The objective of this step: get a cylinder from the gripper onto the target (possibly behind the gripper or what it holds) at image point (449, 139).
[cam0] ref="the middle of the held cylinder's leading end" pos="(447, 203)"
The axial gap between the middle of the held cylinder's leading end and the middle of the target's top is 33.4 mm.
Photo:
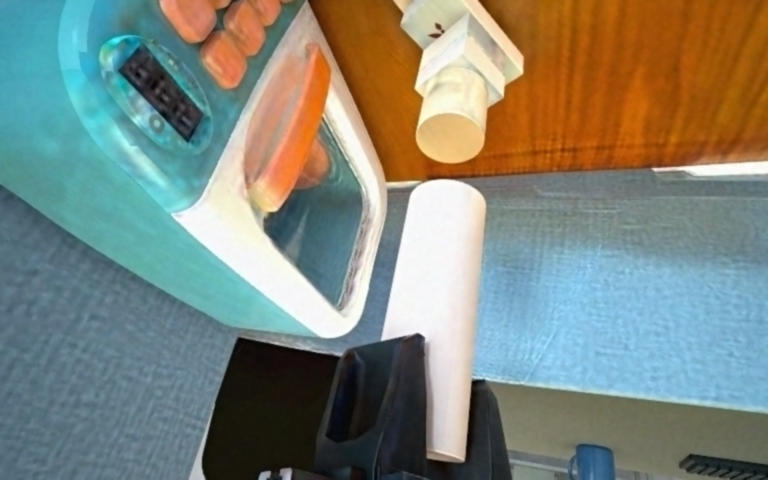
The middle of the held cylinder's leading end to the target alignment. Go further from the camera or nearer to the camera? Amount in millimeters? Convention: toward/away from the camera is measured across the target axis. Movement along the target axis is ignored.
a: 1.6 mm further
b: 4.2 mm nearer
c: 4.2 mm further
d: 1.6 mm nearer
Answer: d
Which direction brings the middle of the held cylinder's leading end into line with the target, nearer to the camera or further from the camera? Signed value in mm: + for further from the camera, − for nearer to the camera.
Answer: -1.6
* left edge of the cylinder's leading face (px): (409, 198)
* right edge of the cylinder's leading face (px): (485, 208)
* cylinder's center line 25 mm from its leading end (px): (439, 258)
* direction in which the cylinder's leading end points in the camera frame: [0.19, -0.84, 0.50]
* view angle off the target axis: 43.7°
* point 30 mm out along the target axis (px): (440, 193)
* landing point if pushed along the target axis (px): (455, 143)
